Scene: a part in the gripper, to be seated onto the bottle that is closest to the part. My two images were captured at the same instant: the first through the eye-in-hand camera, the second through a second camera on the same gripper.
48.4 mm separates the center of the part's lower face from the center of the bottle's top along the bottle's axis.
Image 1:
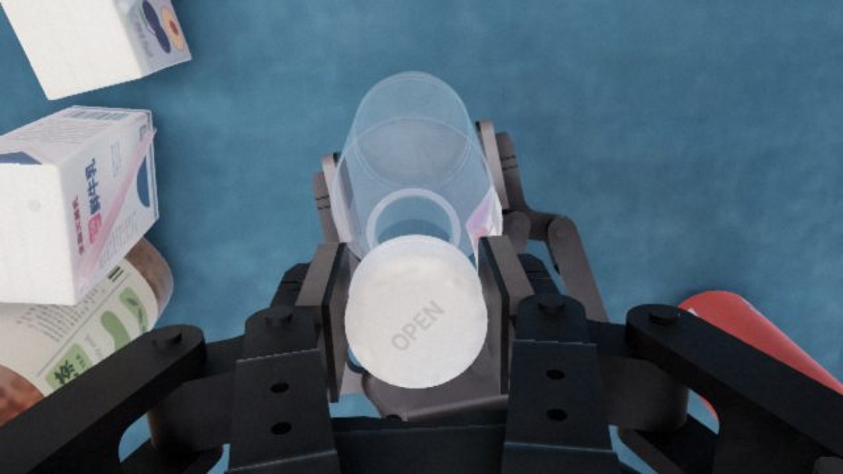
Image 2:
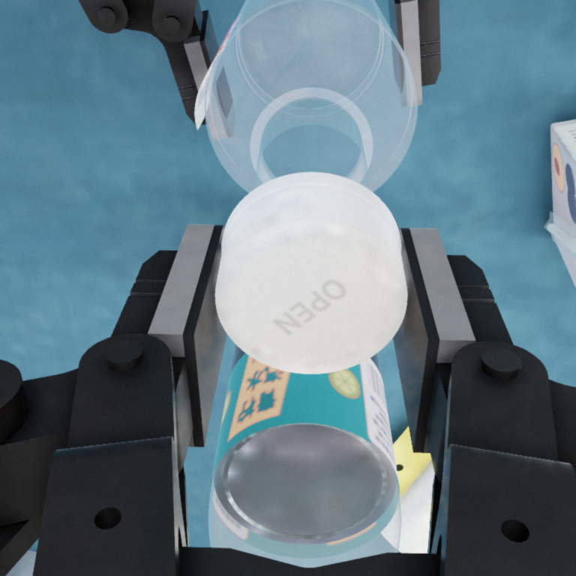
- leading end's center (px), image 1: [415, 298]
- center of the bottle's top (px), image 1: [414, 234]
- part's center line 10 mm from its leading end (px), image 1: [416, 314]
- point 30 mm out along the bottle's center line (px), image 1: [415, 275]
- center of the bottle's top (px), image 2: [310, 150]
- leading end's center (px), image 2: [310, 251]
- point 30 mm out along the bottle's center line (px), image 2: [311, 198]
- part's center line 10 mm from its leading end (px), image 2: [310, 283]
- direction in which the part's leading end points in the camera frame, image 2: [0.03, -0.60, 0.80]
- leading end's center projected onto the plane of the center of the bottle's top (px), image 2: [310, 161]
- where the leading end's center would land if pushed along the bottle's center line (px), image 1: [413, 226]
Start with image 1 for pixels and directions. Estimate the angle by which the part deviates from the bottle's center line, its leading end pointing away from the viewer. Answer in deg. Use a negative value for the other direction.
7
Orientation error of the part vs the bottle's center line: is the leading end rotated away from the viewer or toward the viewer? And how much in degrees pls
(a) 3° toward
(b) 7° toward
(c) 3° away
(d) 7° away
d
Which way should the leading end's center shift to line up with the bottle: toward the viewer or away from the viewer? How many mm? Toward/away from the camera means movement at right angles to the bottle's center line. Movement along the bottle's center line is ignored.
away, 3 mm
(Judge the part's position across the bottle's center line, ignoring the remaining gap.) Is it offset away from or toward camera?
Toward
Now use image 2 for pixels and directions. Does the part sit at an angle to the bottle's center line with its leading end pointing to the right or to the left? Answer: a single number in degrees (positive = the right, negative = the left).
0
